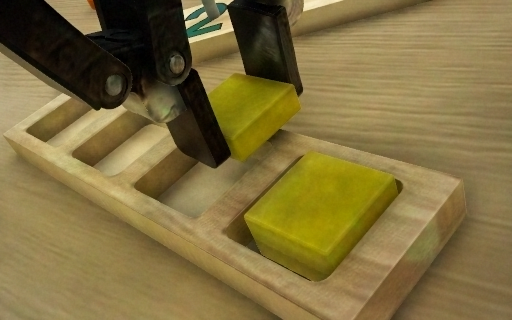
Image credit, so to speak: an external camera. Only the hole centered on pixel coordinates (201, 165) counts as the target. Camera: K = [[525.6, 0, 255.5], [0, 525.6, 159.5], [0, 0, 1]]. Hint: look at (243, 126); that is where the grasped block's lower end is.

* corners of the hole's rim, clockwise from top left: (129, 186), (206, 122), (276, 143), (194, 220)
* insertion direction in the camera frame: [0.32, 0.75, 0.57]
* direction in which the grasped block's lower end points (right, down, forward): [0.32, 0.75, 0.58]
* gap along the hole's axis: 3 mm
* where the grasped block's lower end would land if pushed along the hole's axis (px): (246, 132)
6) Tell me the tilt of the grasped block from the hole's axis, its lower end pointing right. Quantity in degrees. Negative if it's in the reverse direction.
0.4
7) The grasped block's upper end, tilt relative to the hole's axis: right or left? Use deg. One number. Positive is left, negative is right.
0.4
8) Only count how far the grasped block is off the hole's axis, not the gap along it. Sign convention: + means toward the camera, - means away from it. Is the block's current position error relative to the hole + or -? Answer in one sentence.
The error is -.
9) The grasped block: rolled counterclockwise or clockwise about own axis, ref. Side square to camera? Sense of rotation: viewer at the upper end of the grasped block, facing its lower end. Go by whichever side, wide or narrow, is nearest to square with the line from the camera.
counterclockwise
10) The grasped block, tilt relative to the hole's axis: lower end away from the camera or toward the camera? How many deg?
away, 0.4°
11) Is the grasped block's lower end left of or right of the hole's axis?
right
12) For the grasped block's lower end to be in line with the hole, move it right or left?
left
